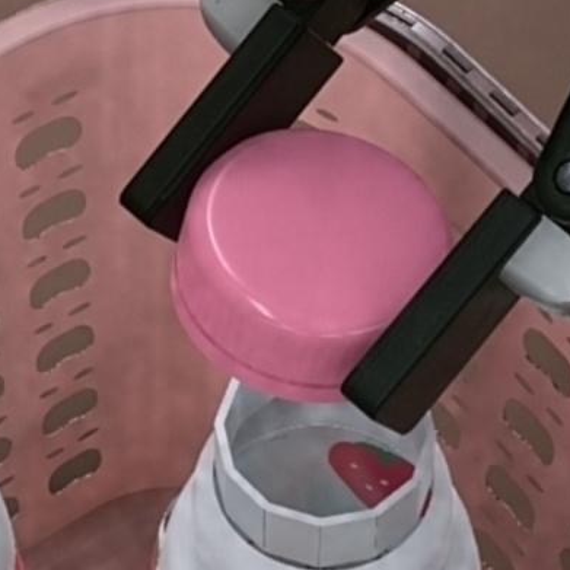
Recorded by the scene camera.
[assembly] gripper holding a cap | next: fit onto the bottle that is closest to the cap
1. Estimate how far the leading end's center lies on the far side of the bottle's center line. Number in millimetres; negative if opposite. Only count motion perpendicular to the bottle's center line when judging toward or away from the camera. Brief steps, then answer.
Leading end at x=303, y=292, bottle at x=325, y=428
Gap along the axis ≈ 31.9 mm
Pushed straight on, it lands at x=300, y=403
Its miss has a component of 24.1 px away from the camera
Scale that way ≈ 5.52 px/mm
Offset = 24.1 / 5.52 = 4.4 mm
Answer: +4.4
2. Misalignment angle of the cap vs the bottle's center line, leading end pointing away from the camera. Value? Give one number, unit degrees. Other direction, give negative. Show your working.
If it were straight, the cap would be seen about 33° from end-on
It's seen about 39° from end-on
Its top leans 39 - 33 = 6° away from the camera, so its leading end points toward the camera
Answer: -6
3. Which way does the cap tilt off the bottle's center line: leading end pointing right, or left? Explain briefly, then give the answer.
Leading end at x=303, y=292
10 mm back along its center line: x=316, y=251
If it were straight, that would be at x=305, y=255
The difference has a component of 10.9 px right
At about 6.83 px/mm, that's 10.9 / 6.83 = 1.6 mm
Its top leans asin(1.6 / 10) = 9° that way, so its leading end points left
Answer: left
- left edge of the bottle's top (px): x=215, y=423
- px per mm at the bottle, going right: 6.4
